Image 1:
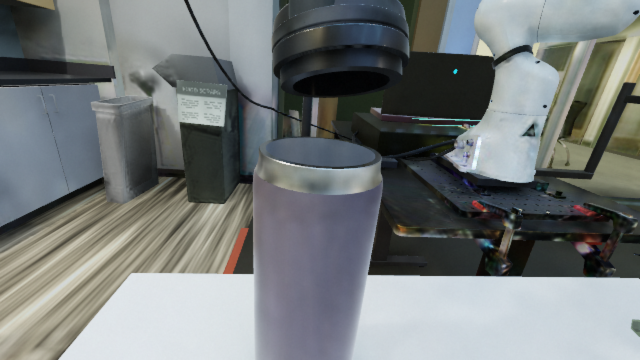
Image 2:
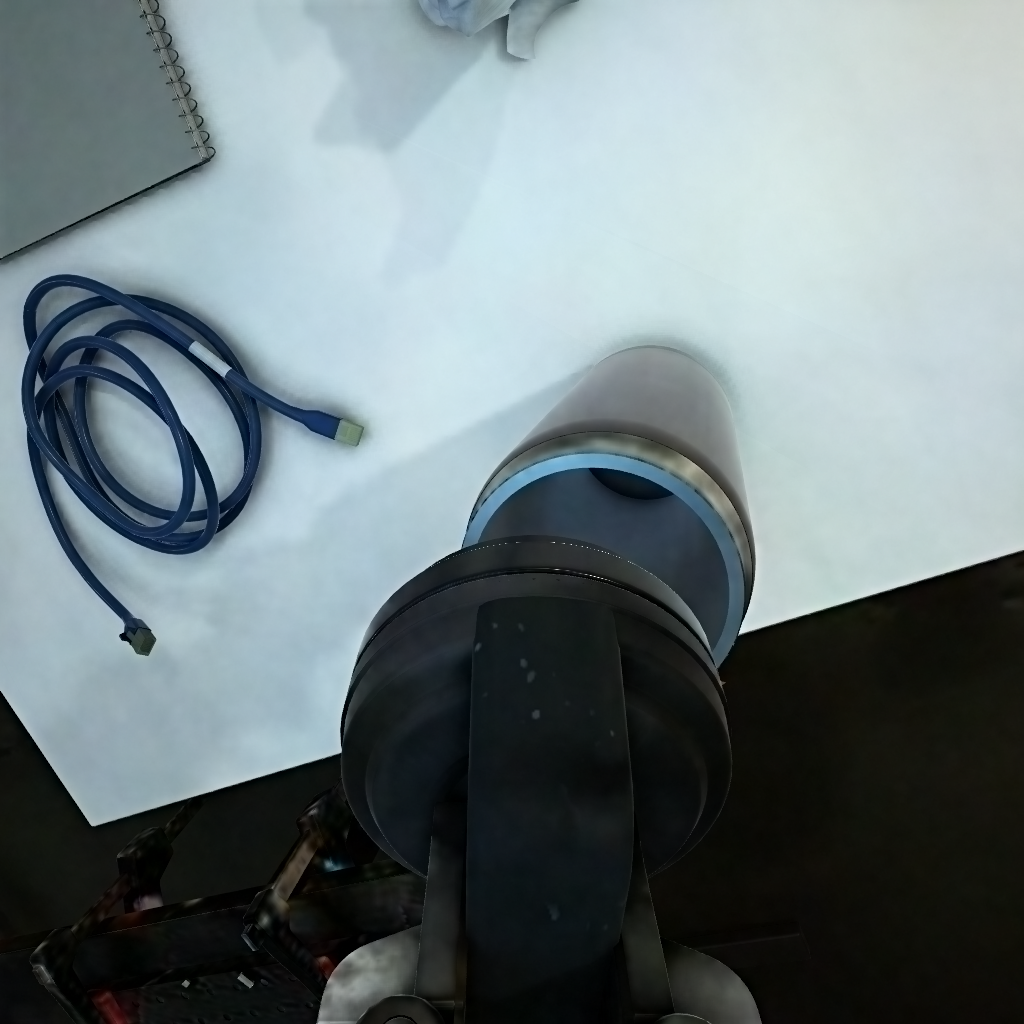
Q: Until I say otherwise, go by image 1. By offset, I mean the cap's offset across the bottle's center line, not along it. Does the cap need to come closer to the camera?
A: No.
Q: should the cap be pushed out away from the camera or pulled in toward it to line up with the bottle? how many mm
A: pushed out away from the camera, 1.9 mm
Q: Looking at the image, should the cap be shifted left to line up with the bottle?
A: Yes
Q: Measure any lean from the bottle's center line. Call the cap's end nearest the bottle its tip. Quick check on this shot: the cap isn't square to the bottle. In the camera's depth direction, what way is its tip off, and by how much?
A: Toward the camera, 15°
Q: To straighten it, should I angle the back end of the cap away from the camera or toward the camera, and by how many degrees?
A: Toward the camera, 15 degrees
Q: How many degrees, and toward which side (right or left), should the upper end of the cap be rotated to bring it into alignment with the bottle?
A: 8° to the right
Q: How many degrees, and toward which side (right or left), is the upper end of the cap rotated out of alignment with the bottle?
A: 8° to the left
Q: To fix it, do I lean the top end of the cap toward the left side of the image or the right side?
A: Right side
